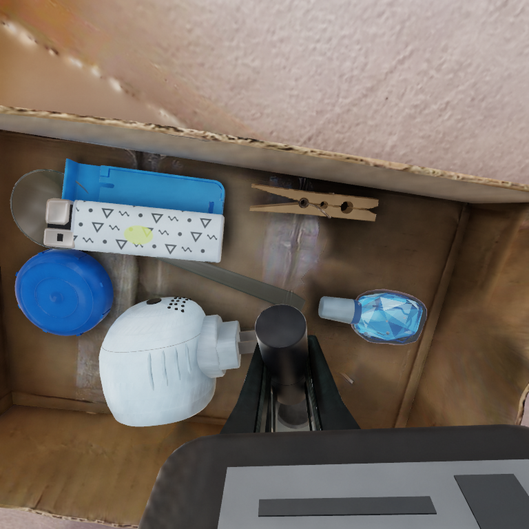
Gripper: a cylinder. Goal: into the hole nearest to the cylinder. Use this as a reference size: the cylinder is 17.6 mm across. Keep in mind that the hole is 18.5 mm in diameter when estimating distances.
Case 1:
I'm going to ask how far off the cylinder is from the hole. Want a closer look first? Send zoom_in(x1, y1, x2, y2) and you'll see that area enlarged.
zoom_in(220, 280, 370, 430)
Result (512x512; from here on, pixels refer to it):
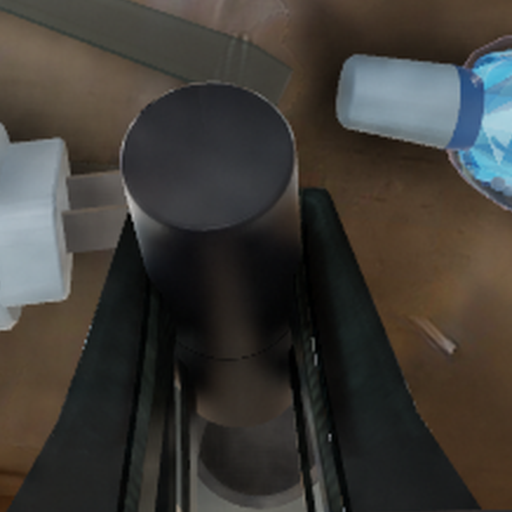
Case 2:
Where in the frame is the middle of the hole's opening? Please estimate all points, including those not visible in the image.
(258, 426)
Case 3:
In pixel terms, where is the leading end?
(239, 361)
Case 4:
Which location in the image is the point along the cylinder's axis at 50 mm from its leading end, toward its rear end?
(207, 155)
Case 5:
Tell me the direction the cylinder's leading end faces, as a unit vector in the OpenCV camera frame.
[0.12, 0.68, 0.73]
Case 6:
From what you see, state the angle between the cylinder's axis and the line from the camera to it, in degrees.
23°
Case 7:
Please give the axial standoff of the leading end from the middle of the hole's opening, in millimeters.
18 mm
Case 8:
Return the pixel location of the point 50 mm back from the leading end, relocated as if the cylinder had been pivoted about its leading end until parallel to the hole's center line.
(208, 151)
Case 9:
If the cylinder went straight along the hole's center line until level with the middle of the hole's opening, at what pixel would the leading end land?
(247, 414)
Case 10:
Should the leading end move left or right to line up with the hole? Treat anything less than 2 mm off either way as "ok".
ok
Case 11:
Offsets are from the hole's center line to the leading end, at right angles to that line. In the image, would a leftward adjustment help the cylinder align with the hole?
No
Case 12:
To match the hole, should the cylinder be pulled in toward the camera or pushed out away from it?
Pulled in
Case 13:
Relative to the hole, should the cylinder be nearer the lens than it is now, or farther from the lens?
Nearer
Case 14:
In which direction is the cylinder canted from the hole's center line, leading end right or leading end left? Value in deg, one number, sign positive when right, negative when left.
0
